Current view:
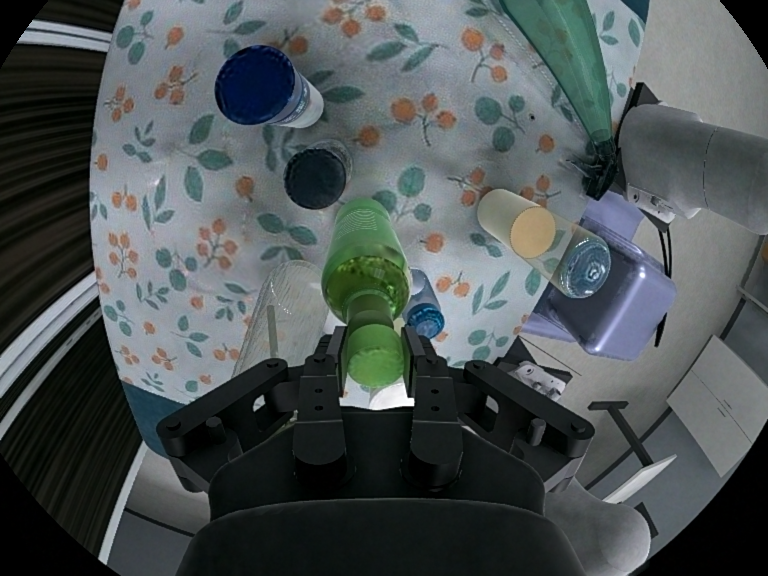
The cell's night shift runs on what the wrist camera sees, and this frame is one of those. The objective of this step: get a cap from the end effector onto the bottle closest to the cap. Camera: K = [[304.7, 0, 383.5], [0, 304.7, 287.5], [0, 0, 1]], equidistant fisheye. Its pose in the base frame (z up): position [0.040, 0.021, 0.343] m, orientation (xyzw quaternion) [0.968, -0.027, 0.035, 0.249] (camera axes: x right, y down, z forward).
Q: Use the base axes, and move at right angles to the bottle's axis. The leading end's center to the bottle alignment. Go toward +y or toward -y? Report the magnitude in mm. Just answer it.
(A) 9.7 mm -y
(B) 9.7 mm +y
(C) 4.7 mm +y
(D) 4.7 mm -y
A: C
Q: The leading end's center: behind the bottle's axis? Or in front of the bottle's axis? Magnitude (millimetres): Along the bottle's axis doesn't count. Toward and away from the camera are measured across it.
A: Behind, 4.7 mm
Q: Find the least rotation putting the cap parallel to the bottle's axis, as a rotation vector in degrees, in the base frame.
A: [-1, 1, 0]
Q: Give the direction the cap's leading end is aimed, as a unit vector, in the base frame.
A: [0.02, 0.02, -1.00]
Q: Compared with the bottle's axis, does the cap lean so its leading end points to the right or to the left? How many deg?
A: Right, 1 deg
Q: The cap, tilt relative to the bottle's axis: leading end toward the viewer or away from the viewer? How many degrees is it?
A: Toward, 1 deg
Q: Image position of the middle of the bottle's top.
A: (370, 330)
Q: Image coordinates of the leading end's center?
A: (374, 345)
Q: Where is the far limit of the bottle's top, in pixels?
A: (371, 348)
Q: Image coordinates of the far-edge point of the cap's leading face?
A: (376, 365)
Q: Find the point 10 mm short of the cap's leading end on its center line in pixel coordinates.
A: (375, 358)
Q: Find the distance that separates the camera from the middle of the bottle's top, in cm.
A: 16.7 cm
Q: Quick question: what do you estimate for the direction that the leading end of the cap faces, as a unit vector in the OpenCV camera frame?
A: [-0.06, -0.50, 0.87]
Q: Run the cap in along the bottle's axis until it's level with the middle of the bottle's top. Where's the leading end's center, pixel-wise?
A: (373, 336)
